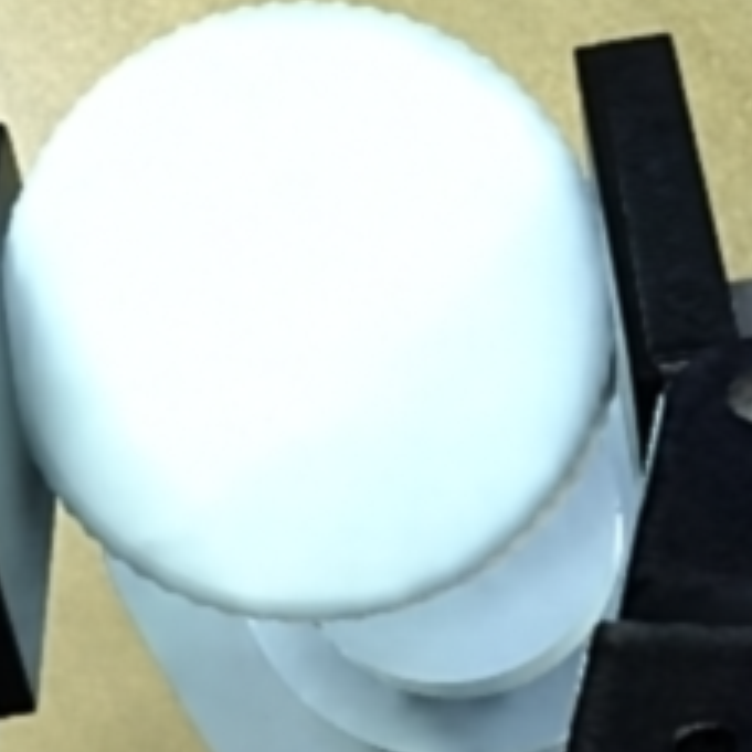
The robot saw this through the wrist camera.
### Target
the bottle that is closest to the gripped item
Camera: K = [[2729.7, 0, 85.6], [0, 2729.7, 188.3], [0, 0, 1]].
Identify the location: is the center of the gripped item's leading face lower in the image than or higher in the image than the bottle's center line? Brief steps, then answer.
Bottom at (331, 325), bottle at (442, 508)
Gap along the axis ≈ 33.2 mm
Pushed straight on, it lands at (384, 421)
Its miss has a component of 89.1 px toward the top of the picture
Scale that way ≈ 12.08 px/mm
Offset = 89.1 / 12.08 = 7.4 mm
Answer: Higher
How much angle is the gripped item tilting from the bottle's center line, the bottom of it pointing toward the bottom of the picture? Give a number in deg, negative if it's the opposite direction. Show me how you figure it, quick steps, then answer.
Bottom at (331, 325)
20 mm back along its center line: (297, 307)
If it were straight, that would be at (291, 250)
The difference has a component of 56.2 px toward the bottom of the picture
At about 15.13 px/mm, that's 56.2 / 15.13 = 3.7 mm
Its top leans asin(3.7 / 20) = 11° that way, so its bottom points toward the top of the picture
Answer: -11
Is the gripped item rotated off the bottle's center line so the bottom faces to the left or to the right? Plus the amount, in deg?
1° left
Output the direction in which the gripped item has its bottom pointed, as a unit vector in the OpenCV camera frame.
[0.20, 0.10, 0.97]
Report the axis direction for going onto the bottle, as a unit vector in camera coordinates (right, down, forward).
[0.21, 0.29, 0.93]
